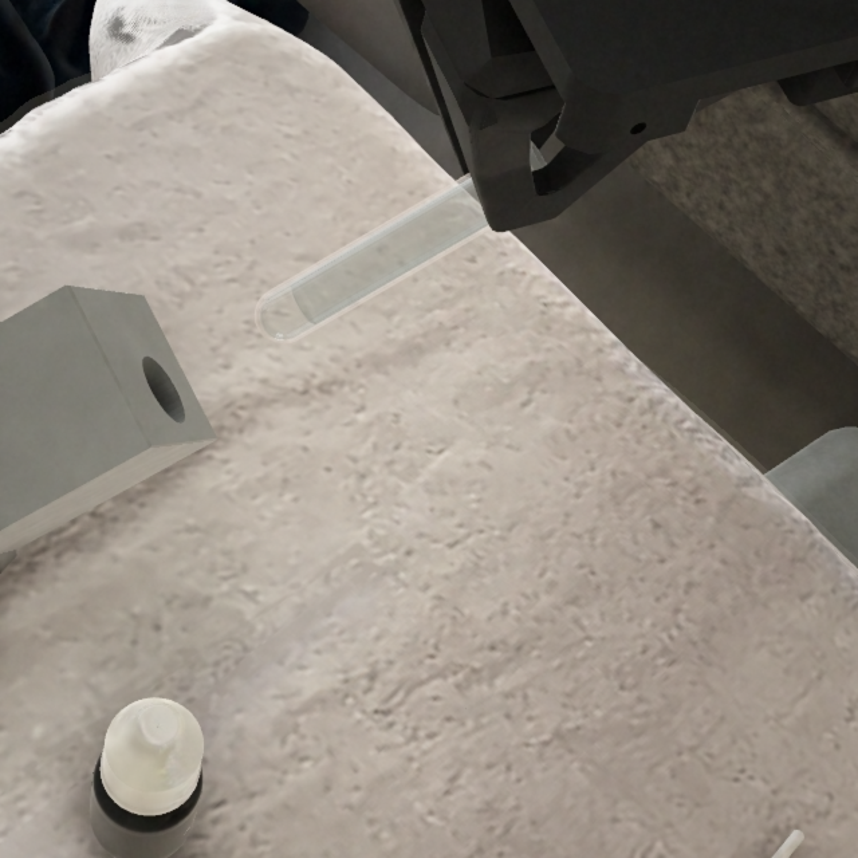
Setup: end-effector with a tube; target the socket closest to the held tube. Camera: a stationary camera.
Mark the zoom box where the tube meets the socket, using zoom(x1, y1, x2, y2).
zoom(20, 120, 420, 520)
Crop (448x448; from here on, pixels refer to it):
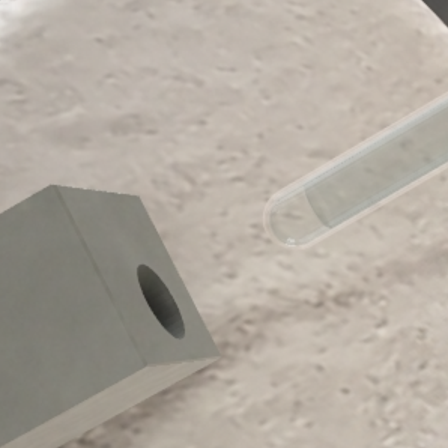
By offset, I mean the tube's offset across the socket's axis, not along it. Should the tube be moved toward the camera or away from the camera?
away from the camera
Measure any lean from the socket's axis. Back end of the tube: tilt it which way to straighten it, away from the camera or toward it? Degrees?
Away from the camera, 3°
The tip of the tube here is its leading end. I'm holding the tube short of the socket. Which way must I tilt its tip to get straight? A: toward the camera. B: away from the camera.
A
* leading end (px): (268, 234)
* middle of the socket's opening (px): (161, 301)
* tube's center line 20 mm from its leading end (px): (360, 180)
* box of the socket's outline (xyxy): [137, 264, 184, 339]
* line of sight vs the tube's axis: 74°
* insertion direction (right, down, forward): [-0.87, 0.46, 0.18]
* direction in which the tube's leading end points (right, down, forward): [-0.85, 0.47, 0.23]
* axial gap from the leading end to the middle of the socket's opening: 24.5 mm
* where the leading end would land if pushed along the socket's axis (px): (155, 297)
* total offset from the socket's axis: 2.2 mm
